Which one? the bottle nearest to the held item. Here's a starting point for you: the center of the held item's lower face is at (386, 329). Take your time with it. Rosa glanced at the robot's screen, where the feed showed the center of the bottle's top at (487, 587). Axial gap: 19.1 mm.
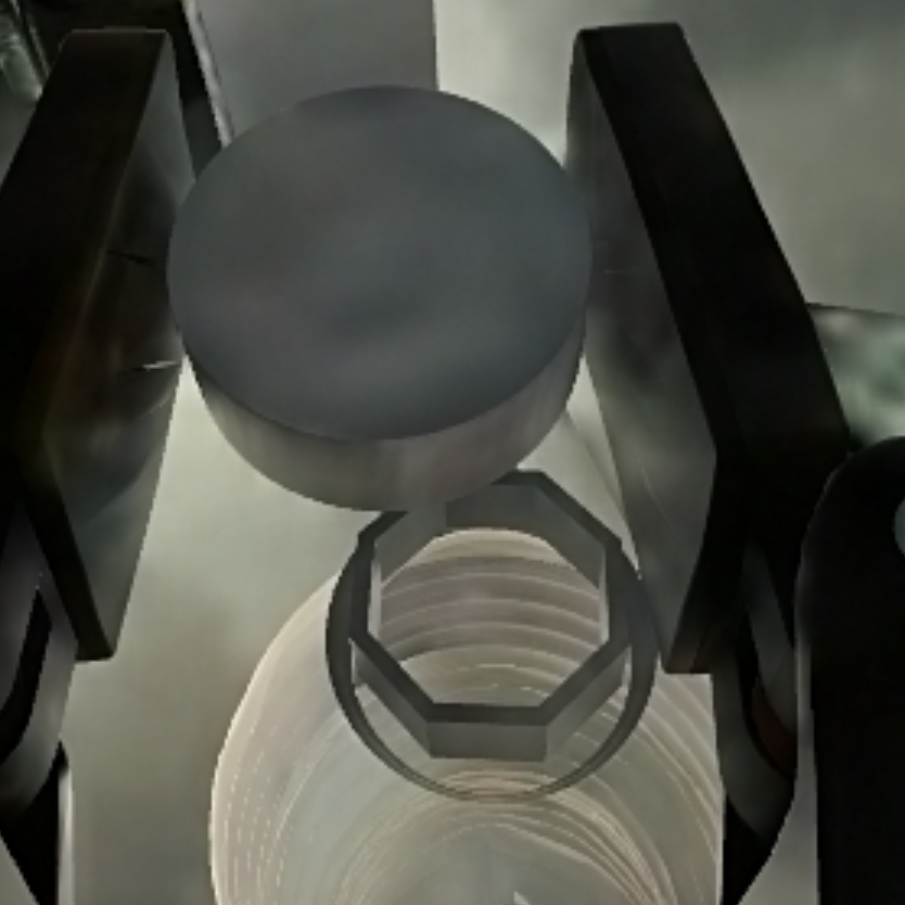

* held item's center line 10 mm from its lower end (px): (377, 253)
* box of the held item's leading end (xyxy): [195, 174, 582, 512]
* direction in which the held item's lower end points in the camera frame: [0.07, 0.55, 0.84]
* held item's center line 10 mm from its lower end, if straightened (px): (375, 237)
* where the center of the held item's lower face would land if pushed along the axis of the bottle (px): (404, 467)
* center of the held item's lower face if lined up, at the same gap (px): (482, 458)

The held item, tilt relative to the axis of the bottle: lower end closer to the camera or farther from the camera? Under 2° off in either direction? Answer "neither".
farther

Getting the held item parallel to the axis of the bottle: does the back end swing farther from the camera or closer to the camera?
farther

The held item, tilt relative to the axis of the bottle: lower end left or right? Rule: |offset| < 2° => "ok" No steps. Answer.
ok

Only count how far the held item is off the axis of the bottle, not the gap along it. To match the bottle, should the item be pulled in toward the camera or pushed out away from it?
Pulled in
